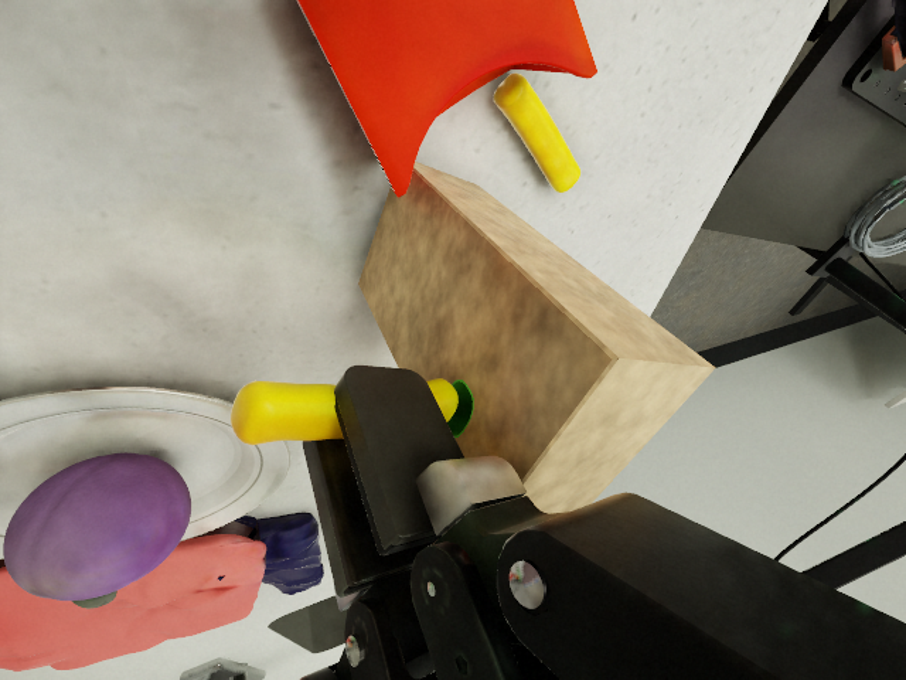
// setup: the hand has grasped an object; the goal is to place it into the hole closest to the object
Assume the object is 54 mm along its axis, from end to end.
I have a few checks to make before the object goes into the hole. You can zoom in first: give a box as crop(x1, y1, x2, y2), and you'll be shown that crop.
crop(260, 240, 550, 530)
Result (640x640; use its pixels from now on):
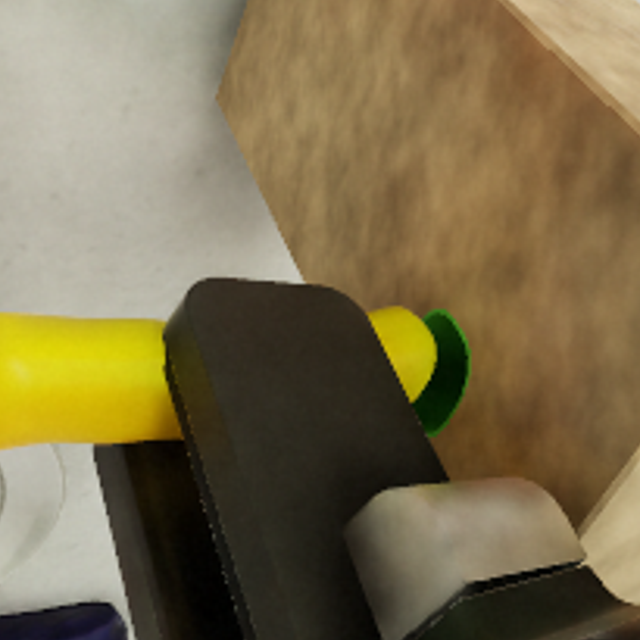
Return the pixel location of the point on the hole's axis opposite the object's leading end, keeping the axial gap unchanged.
(426, 373)
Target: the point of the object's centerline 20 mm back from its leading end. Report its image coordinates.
(281, 367)
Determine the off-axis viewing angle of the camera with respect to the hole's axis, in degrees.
55.1 degrees
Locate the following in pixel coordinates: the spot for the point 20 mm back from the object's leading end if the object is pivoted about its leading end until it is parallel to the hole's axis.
(264, 359)
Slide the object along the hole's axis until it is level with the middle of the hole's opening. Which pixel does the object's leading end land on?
(416, 359)
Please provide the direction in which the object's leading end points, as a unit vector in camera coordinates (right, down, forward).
[0.70, 0.07, 0.71]
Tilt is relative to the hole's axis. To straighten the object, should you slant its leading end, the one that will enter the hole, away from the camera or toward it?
toward
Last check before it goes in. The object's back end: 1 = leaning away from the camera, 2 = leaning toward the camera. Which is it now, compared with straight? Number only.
2
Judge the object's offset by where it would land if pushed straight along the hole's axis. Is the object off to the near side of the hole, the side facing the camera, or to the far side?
far
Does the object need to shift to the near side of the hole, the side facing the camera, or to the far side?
near
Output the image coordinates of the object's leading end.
(410, 359)
